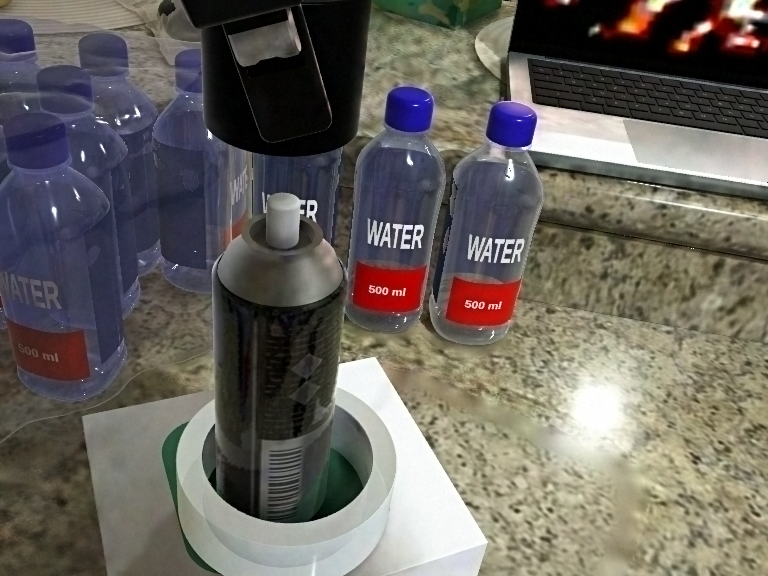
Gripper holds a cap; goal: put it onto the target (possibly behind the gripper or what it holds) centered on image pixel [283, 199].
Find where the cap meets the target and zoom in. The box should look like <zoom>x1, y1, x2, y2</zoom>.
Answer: <zoom>170, 50, 380, 260</zoom>
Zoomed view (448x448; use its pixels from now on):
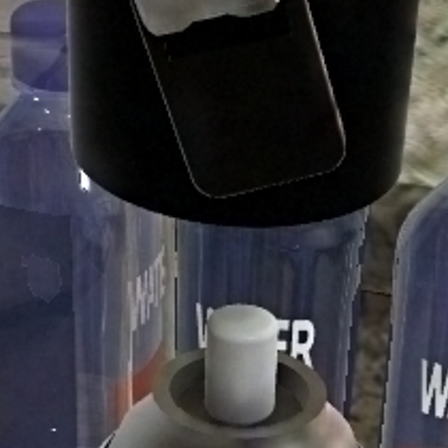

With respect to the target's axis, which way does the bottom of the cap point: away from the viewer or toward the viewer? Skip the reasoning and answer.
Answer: Away

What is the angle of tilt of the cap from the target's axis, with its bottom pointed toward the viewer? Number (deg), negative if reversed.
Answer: -2

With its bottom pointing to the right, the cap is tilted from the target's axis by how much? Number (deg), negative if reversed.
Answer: 0
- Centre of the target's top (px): (242, 318)
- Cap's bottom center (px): (238, 148)
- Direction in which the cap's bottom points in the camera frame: [-0.12, 0.78, 0.61]
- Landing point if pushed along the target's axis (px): (232, 316)
